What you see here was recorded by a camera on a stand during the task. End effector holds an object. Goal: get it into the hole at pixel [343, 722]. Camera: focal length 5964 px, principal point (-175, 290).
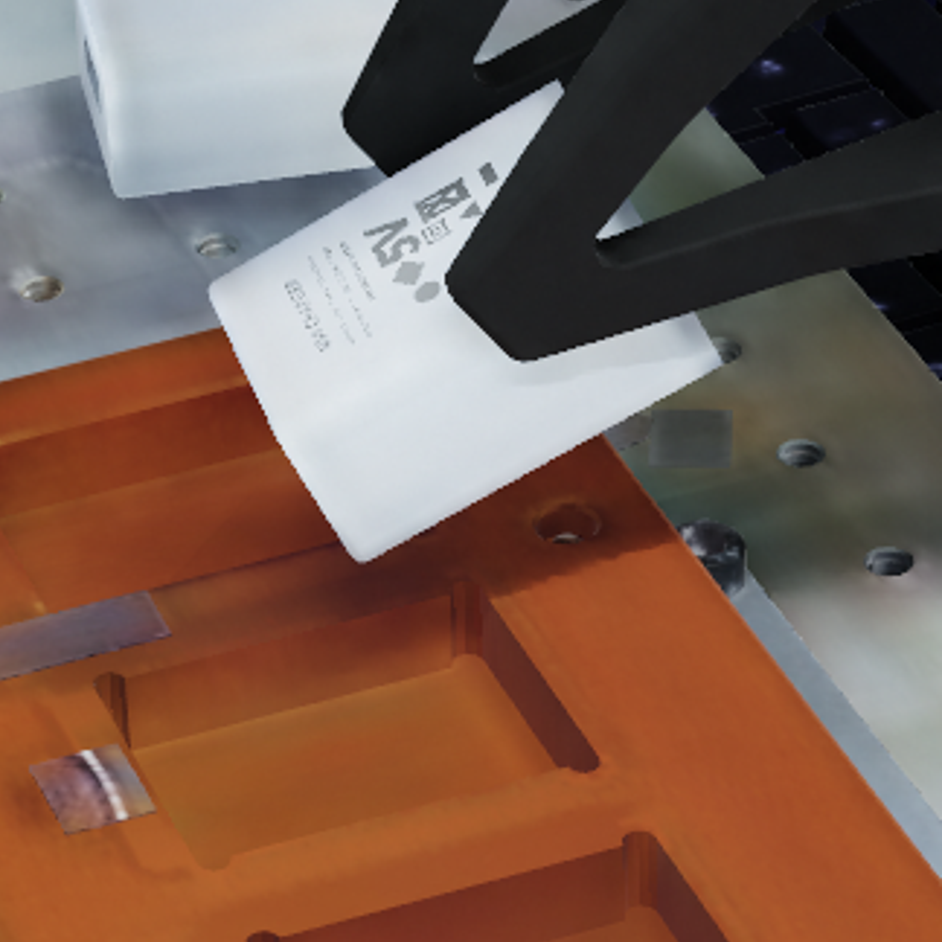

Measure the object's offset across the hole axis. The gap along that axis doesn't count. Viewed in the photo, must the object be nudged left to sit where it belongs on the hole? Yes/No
Yes

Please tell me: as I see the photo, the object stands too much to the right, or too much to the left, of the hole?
Too much to the right

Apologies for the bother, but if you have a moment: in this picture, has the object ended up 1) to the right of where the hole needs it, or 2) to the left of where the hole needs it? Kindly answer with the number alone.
1

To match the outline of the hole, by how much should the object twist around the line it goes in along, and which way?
Anticlockwise, 5°.

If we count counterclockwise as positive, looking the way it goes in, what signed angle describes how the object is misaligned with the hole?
-5°

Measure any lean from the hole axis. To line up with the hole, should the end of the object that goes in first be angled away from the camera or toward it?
toward

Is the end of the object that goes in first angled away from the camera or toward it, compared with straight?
away

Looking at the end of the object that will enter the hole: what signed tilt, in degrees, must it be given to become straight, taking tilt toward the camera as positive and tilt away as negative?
8°

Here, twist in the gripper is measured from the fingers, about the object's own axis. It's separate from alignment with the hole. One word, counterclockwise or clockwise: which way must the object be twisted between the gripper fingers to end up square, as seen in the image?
counterclockwise

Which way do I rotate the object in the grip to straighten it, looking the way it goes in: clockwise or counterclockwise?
counterclockwise

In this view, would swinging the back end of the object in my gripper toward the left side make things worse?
Yes

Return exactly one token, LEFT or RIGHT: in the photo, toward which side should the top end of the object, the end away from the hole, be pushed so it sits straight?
RIGHT

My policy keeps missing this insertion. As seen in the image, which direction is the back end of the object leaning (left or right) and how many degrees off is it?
Left, 22 degrees

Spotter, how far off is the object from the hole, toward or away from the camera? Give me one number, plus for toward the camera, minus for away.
-24.0 mm
